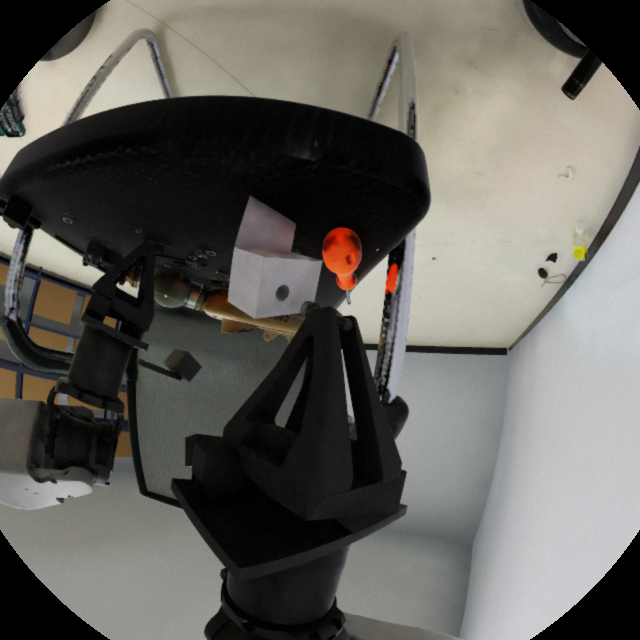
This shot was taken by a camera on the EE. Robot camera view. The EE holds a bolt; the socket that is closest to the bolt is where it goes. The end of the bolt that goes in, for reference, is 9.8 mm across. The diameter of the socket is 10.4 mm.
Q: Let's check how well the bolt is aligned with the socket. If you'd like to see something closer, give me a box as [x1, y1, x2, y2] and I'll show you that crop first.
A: [240, 260, 370, 390]
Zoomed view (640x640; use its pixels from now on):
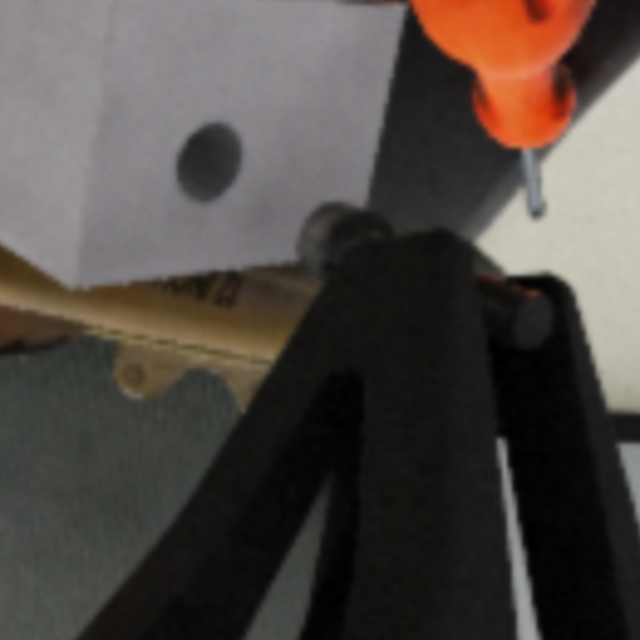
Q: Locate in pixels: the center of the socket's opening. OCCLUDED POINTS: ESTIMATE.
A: (210, 162)
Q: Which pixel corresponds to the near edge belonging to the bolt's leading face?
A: (297, 226)
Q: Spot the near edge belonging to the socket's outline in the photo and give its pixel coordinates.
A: (181, 149)
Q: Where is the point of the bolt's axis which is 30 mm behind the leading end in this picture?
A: (513, 313)
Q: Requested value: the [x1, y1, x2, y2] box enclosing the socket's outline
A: [176, 121, 242, 203]
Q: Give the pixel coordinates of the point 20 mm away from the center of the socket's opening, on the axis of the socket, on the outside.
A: (321, 214)
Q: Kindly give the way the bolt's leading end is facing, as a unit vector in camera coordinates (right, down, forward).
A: [-0.62, -0.26, 0.74]
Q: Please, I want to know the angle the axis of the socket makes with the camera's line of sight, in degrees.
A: 43°
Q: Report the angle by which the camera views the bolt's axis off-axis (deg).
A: 39°
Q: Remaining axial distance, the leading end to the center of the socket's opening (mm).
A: 21.1 mm
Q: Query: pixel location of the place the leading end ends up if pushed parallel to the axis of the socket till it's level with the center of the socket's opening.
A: (211, 184)
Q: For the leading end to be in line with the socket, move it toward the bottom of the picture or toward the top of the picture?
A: Up
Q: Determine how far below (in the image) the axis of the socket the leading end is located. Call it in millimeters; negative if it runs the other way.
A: 2.4
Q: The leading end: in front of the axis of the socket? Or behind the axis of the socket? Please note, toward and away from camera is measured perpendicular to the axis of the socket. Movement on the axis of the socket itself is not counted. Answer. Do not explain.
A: Behind
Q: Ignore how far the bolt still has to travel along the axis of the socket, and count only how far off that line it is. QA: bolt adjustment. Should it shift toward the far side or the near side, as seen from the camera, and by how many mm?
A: Near side, 1.8 mm
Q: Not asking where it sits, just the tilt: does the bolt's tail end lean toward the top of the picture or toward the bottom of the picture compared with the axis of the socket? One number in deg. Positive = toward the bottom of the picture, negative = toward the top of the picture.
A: -3
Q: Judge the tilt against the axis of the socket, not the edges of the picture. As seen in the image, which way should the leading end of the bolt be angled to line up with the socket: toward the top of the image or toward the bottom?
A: top
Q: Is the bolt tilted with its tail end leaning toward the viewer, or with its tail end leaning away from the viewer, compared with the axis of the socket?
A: Toward
